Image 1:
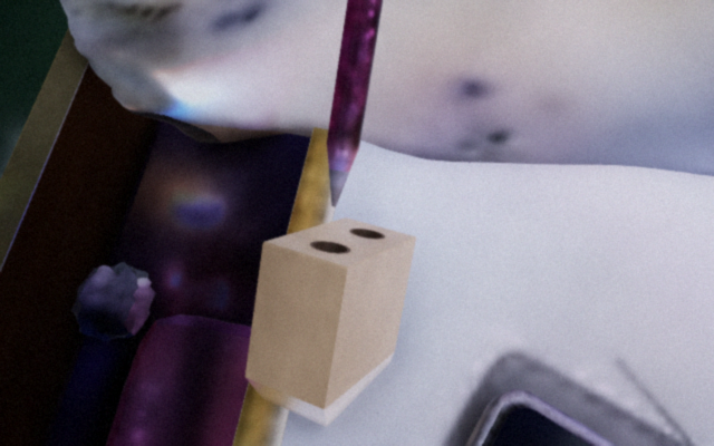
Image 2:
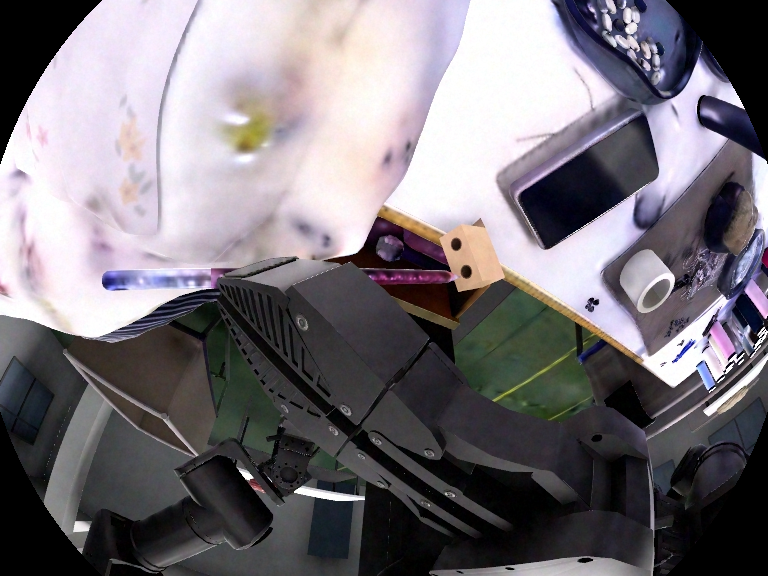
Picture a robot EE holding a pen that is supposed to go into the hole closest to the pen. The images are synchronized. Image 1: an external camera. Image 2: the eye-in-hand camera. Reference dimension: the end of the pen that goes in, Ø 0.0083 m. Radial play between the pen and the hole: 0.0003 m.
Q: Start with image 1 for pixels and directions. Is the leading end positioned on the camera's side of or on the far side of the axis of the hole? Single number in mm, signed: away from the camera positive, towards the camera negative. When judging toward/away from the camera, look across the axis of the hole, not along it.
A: -3.7
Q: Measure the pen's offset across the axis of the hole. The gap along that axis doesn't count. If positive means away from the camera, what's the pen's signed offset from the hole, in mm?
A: -3.7 mm
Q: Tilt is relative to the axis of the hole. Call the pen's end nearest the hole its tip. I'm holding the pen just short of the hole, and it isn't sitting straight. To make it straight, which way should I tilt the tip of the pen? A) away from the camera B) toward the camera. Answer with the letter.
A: A
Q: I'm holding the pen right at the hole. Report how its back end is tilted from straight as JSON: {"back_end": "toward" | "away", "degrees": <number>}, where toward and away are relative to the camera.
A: {"back_end": "away", "degrees": 6}
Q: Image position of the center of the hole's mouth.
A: (330, 247)
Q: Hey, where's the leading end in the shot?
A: (333, 206)
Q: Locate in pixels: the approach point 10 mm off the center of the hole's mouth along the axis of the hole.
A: (336, 209)
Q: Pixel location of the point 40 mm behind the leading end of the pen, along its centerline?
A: (359, 40)
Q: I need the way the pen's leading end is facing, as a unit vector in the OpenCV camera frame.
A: [-0.15, 0.98, 0.13]
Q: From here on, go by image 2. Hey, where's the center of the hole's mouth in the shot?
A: (466, 271)
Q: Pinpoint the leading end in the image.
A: (460, 276)
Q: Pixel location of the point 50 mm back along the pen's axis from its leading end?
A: (404, 276)
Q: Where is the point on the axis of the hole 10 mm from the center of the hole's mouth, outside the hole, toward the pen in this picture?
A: (458, 272)
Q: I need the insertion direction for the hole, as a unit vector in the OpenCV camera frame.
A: [0.77, -0.09, 0.63]
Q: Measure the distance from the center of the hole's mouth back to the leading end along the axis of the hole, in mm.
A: 11.3 mm
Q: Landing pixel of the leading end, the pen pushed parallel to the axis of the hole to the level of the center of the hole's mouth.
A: (468, 275)
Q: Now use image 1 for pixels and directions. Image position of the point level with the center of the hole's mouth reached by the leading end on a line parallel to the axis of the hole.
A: (326, 250)
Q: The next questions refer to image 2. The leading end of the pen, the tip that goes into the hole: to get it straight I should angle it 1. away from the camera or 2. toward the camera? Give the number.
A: 1
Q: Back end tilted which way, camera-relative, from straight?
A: Away from the camera.
